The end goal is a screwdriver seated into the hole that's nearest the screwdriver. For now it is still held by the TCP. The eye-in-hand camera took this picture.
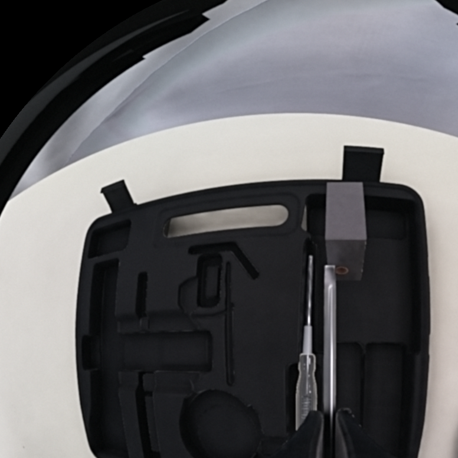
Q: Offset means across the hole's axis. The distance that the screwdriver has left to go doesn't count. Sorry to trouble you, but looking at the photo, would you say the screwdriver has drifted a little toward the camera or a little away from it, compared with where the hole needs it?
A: toward

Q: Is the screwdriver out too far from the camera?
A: No

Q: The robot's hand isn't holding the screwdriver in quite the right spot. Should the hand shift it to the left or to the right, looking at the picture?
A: It should shift it to the right.

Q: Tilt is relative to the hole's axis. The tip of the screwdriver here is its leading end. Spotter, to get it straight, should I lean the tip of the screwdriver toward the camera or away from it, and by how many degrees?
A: Away from the camera, 10°

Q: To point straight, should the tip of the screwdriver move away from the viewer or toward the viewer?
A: away
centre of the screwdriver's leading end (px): (330, 266)
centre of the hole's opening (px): (341, 270)
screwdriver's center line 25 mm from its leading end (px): (329, 318)

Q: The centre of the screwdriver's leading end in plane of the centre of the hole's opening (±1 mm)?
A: yes
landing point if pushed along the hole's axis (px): (330, 265)
